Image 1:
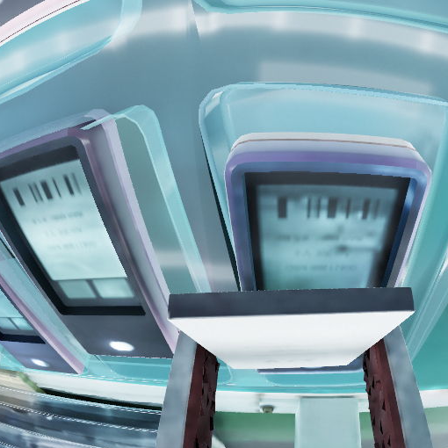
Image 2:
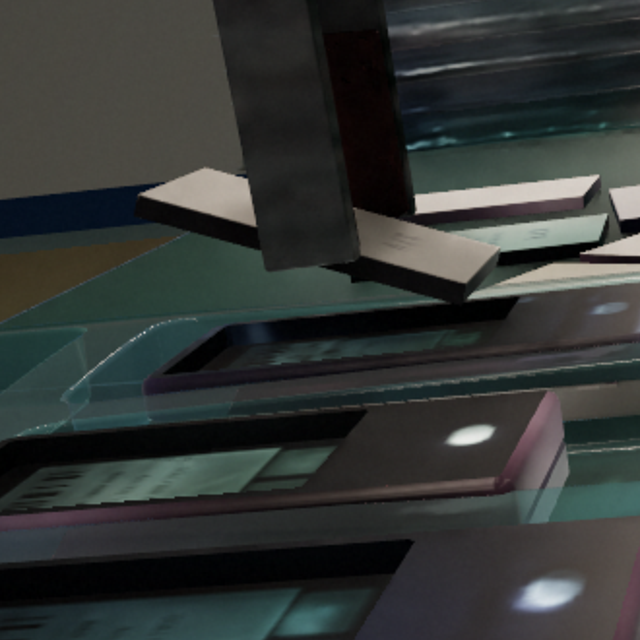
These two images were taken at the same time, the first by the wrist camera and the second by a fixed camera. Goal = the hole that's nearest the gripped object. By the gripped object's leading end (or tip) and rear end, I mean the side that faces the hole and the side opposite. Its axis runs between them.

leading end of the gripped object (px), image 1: [290, 334]
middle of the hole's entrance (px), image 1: [322, 273]
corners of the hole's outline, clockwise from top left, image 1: [239, 171], [420, 177], [370, 335], [259, 337]
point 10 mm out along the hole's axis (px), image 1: [325, 298]
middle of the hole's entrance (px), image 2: [347, 334]
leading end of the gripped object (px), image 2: [322, 243]
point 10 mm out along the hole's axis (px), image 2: [340, 288]
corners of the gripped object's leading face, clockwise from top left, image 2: [132, 216], [200, 187], [496, 267], [461, 306]
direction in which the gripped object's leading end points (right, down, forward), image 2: [-0.23, 0.94, 0.24]
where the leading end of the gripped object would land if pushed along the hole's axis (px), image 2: [339, 345]
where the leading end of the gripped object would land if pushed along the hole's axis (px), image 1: [289, 275]
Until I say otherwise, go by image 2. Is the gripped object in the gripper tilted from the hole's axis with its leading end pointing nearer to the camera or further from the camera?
further
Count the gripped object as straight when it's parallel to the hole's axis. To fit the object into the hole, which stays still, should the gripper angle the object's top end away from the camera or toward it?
Angle the top end 5 degrees away from the camera.
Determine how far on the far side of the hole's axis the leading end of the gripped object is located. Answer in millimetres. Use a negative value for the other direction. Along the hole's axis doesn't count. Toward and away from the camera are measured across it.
-10
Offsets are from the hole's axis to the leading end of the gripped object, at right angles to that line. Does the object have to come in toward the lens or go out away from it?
out
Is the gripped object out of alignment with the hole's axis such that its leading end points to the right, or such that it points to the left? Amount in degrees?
21° left
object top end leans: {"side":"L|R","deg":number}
{"side":"R","deg":21}
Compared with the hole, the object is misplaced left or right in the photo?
Left
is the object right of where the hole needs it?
no
